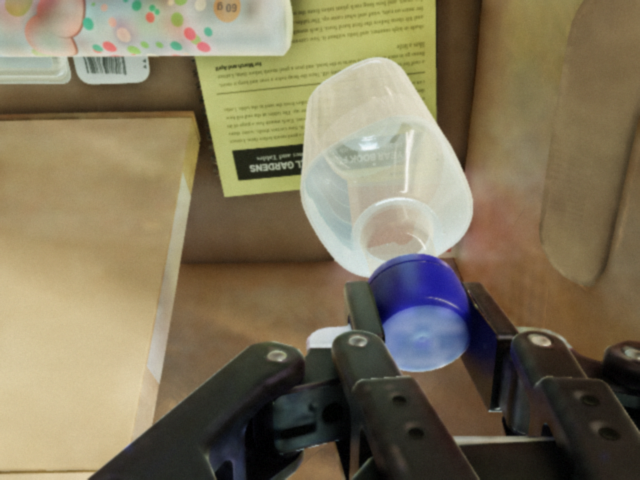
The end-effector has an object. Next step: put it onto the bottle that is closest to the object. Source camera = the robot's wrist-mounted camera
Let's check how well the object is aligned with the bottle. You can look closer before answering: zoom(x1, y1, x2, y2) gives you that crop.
zoom(320, 180, 520, 380)
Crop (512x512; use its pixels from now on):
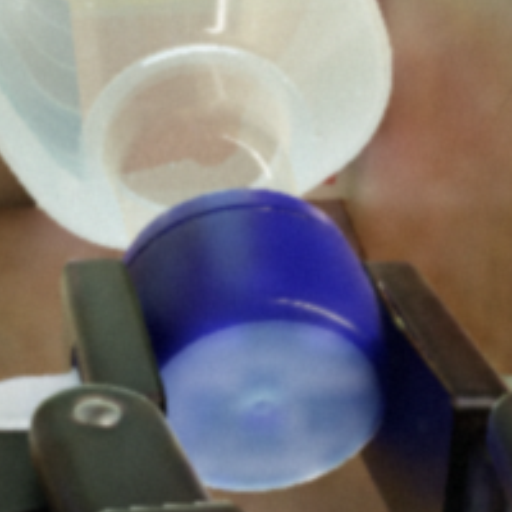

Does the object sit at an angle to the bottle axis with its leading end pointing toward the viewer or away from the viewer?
toward
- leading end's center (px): [233, 278]
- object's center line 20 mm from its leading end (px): [259, 397]
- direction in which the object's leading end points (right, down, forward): [-0.01, -0.58, 0.82]
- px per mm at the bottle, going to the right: 7.8

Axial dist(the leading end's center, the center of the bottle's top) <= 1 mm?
no
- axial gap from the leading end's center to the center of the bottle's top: 13.4 mm
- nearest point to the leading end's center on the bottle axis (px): [229, 280]
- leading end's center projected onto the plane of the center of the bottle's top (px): [218, 220]
